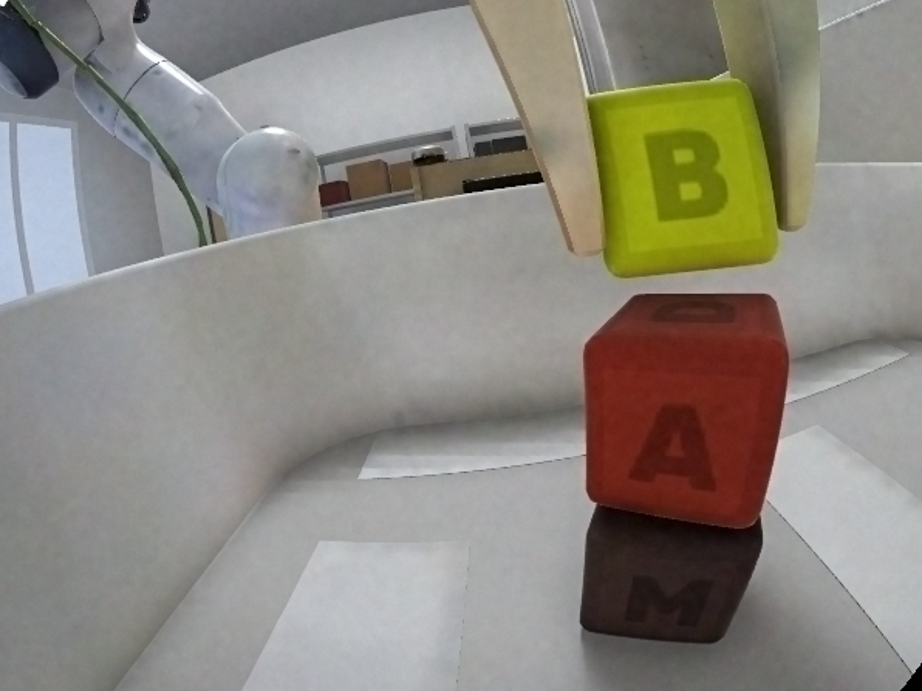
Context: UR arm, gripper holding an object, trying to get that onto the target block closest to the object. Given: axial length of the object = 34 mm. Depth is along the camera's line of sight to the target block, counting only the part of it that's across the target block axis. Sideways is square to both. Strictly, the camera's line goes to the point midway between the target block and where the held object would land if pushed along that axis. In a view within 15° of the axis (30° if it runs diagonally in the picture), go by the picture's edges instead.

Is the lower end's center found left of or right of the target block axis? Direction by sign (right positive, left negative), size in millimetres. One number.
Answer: -1.8

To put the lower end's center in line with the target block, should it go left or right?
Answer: Right

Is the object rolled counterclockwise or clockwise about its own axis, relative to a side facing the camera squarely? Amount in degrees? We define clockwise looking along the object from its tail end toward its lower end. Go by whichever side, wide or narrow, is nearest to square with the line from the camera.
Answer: Counterclockwise, 11 degrees

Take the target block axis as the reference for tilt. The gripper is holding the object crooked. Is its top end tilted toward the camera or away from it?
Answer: away

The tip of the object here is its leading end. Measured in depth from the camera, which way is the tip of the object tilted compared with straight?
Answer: Toward the camera

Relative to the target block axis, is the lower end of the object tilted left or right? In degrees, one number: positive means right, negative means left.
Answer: +2

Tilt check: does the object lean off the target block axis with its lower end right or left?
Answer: Right

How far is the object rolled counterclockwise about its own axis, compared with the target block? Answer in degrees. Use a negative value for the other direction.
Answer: +19

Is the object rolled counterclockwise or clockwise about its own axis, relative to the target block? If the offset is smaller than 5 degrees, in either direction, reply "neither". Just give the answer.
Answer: Counterclockwise

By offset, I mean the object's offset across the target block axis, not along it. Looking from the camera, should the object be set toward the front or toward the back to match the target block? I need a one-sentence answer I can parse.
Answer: It should be set toward the front.

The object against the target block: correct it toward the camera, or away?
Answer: toward the camera

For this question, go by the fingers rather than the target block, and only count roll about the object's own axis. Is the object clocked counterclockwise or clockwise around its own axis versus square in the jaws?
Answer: Clockwise

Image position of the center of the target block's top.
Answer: (693, 311)

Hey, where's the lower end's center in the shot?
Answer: (683, 267)

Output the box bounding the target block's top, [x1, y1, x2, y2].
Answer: [583, 290, 786, 344]

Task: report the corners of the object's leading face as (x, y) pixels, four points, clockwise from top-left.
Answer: (607, 270), (731, 257), (781, 263), (610, 281)

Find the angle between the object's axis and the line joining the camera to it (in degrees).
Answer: 86 degrees

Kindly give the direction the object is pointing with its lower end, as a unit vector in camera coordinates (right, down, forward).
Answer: [0.14, 0.99, 0.07]

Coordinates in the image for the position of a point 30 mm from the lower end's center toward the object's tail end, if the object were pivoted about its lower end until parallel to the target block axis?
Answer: (664, 122)

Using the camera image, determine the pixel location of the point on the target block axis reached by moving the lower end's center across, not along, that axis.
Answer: (692, 281)

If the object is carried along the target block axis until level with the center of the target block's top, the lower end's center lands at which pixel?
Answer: (684, 292)
